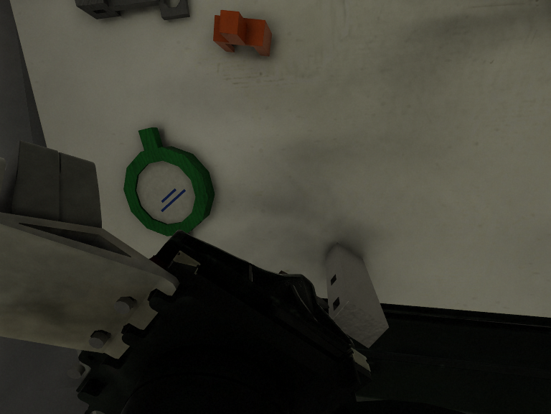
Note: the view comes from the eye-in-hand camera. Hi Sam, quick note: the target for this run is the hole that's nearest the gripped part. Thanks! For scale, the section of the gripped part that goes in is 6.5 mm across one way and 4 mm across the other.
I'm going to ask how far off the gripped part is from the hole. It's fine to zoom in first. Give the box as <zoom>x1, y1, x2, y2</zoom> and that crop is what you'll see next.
<zoom>270, 250, 370, 350</zoom>
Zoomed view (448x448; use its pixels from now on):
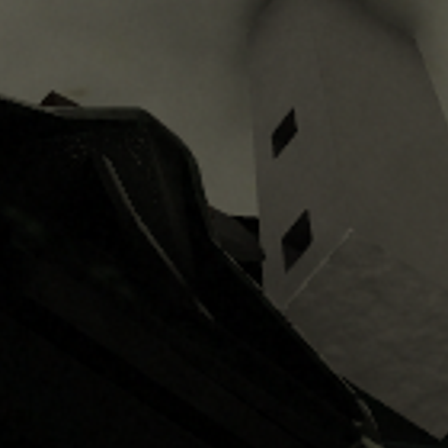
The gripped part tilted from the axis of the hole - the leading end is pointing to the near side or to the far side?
far side
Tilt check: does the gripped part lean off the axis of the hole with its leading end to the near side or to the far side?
far side
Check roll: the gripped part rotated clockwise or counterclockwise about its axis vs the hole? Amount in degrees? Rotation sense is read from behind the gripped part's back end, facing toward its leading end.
Can't tell exactly from this view: probably between 18 degrees clockwise and 24 degrees counterclockwise. I'd look again from closer, or from another side.
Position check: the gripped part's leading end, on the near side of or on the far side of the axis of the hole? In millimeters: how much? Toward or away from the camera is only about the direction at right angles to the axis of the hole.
1.1 mm to the near side
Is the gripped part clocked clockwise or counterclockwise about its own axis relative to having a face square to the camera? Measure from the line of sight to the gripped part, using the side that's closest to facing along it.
clockwise
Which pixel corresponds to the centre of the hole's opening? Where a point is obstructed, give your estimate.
(296, 240)
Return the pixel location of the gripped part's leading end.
(261, 252)
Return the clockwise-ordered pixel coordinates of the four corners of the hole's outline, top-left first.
(307, 207), (312, 242), (285, 275), (281, 238)
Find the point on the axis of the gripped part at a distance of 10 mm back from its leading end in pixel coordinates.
(223, 233)
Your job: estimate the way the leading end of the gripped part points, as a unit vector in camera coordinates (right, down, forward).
[0.77, 0.49, 0.40]
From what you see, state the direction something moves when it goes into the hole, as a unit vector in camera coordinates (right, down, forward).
[0.84, 0.54, 0.01]
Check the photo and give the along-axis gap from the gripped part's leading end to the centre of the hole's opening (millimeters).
5.1
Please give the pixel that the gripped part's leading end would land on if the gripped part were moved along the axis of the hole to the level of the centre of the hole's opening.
(284, 267)
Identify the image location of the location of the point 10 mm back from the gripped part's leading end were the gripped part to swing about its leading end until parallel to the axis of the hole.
(216, 223)
